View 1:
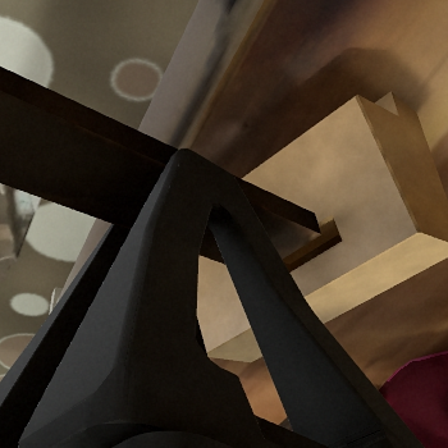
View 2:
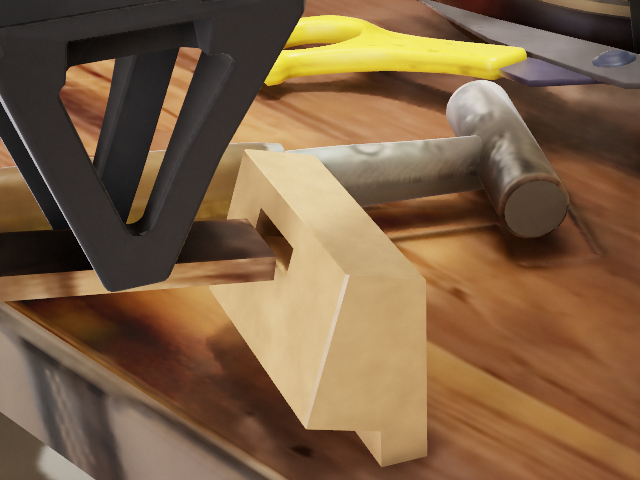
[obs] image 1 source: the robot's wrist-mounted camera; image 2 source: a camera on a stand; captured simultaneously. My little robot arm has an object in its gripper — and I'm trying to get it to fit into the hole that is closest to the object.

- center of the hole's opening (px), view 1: (301, 249)
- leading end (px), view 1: (285, 245)
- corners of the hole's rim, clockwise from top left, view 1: (263, 257), (332, 214), (342, 240), (272, 283)
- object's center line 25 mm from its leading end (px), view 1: (209, 213)
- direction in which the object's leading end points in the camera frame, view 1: [0.78, 0.35, 0.52]
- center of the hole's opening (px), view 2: (273, 241)
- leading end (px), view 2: (261, 248)
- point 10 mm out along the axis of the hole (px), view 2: (233, 238)
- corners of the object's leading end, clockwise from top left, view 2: (246, 218), (279, 256), (276, 280), (244, 241)
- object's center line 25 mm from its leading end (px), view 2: (158, 255)
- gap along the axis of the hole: 3.3 mm
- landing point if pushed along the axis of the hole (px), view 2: (274, 249)
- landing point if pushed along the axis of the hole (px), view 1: (294, 247)
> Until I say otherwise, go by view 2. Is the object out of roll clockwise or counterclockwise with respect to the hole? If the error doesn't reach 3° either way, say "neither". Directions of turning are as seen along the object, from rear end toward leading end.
neither
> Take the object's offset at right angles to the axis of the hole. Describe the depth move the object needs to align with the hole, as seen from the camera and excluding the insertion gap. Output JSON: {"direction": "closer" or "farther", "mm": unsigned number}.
{"direction": "farther", "mm": 1.0}
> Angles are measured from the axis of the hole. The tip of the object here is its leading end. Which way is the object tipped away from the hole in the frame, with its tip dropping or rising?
rising
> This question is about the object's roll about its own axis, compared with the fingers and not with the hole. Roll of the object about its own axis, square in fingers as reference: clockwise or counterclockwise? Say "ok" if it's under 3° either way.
ok
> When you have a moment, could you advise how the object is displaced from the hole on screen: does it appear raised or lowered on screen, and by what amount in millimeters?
Lowered, 1.9 mm
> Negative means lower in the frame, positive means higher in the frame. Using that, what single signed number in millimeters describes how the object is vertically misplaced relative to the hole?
-1.9 mm
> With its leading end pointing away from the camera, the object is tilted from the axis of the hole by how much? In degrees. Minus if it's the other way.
-2
